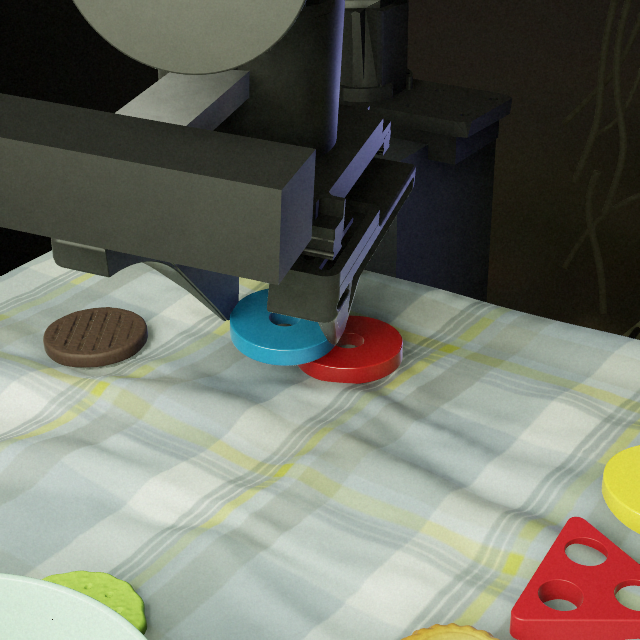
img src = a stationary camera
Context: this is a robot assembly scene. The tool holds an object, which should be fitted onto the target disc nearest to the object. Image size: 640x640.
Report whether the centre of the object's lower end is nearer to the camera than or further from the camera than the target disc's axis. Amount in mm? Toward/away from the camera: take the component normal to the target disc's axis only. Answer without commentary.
Further, 0.5 mm
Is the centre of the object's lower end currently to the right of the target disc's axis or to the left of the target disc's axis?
Left
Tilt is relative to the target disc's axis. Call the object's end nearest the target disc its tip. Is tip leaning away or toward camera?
away
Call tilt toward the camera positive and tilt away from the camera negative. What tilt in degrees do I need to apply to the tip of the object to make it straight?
+7°
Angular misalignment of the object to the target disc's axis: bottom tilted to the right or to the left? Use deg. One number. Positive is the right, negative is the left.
-3
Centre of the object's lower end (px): (284, 333)
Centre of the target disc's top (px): (348, 340)
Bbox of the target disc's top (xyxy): [294, 314, 402, 368]
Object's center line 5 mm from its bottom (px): (284, 323)
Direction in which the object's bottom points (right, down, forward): [-0.03, 0.81, 0.58]
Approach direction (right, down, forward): [0.02, 0.88, 0.47]
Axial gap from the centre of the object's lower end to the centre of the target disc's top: 4.0 mm
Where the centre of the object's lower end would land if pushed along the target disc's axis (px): (284, 341)
